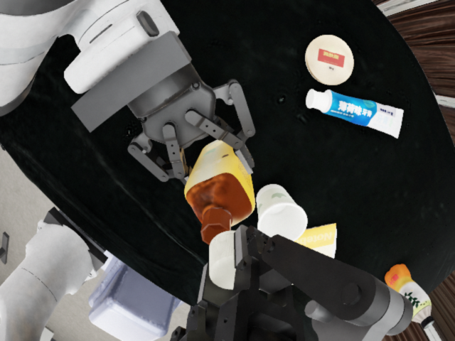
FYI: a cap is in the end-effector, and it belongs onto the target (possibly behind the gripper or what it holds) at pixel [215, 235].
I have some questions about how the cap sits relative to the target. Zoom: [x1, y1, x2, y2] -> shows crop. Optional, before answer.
[180, 200, 280, 300]
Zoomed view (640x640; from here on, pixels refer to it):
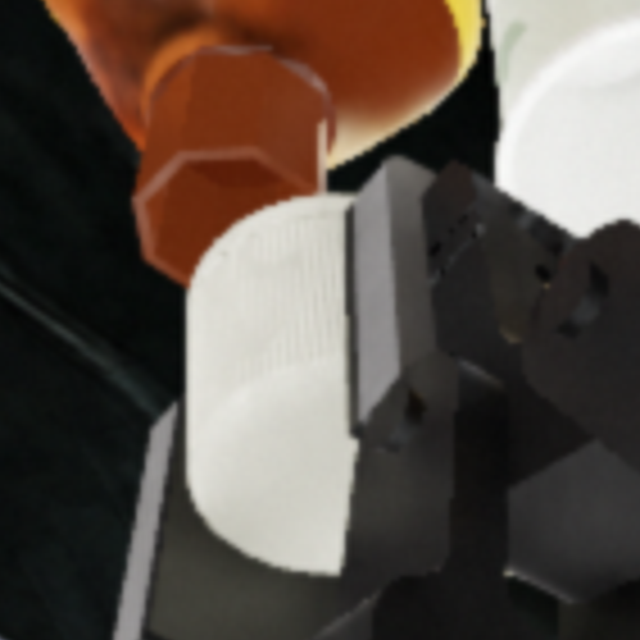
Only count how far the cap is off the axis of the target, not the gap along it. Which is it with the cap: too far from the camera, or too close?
Too close to the camera, 5.2 mm.
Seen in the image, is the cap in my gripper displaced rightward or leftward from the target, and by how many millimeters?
Rightward, 11.3 mm
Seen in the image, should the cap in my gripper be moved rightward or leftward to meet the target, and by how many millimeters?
Leftward, 11.3 mm
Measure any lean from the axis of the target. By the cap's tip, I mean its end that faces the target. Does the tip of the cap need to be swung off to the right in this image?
Yes.
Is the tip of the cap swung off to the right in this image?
No.
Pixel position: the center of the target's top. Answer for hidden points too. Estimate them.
[229, 225]
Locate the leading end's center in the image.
[327, 306]
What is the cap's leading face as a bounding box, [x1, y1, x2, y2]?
[187, 193, 465, 407]
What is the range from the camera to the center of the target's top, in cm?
17.7 cm
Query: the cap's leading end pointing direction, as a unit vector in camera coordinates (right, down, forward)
[-0.06, -0.34, 0.94]
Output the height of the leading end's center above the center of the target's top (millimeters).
20.3 mm
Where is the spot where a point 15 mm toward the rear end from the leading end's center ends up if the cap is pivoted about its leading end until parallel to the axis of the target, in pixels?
[325, 404]
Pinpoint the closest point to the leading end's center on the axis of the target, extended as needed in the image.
[217, 337]
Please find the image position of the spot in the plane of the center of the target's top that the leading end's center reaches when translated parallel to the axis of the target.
[328, 195]
